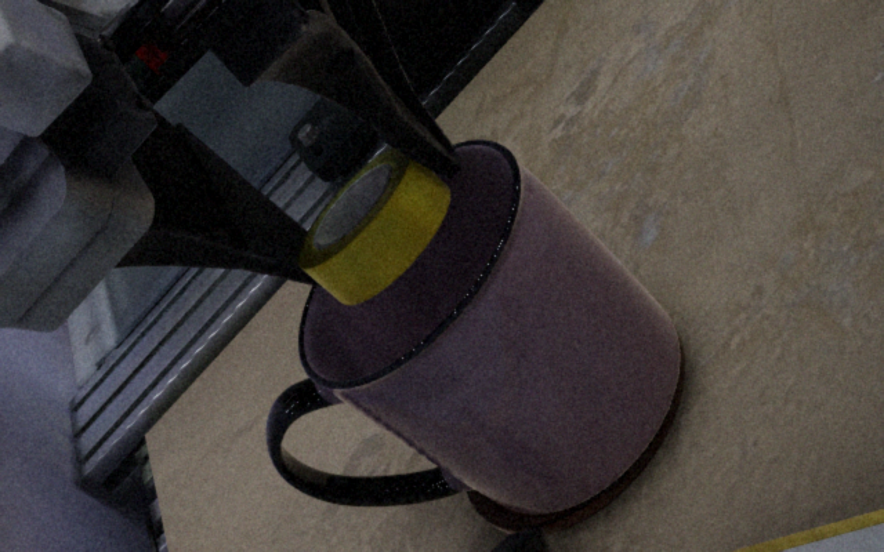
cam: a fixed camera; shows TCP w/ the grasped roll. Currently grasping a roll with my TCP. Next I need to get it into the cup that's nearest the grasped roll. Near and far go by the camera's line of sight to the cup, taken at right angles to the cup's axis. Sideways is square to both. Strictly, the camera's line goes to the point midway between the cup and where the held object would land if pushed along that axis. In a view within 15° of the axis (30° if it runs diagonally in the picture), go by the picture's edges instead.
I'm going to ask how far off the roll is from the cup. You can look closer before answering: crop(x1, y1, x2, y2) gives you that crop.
crop(150, 120, 580, 550)
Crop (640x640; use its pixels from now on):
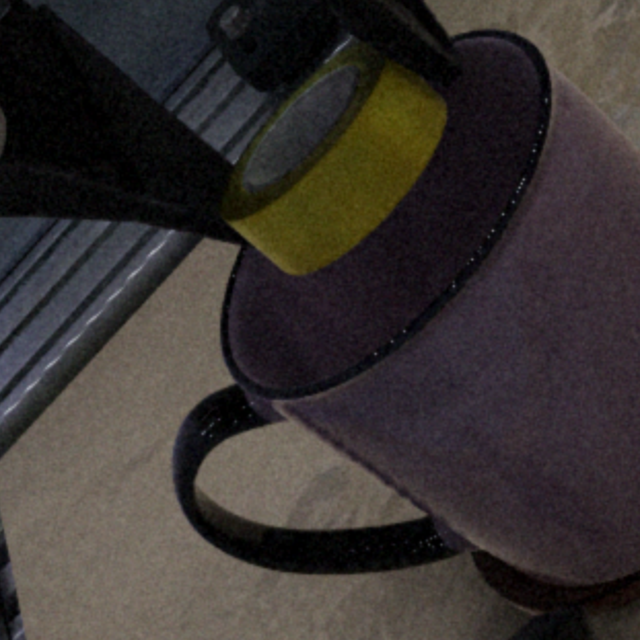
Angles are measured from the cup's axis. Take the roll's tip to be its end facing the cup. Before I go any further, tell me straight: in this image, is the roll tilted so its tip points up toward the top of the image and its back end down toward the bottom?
No
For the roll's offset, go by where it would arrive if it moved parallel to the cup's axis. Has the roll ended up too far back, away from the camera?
Yes
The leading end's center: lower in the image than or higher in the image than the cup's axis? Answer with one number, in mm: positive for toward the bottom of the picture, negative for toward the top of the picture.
-2
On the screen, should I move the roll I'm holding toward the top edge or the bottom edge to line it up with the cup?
bottom
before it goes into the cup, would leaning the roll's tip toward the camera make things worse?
yes
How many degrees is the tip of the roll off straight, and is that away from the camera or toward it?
7.3°, toward the camera
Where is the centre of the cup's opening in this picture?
(379, 208)
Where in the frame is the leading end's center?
(362, 184)
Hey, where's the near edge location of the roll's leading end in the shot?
(394, 209)
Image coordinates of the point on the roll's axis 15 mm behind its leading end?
(309, 136)
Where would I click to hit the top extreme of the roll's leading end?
(441, 97)
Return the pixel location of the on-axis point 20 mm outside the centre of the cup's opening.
(308, 150)
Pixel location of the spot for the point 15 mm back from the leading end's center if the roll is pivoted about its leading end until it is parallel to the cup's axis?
(310, 140)
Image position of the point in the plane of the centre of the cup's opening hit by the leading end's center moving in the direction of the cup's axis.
(378, 197)
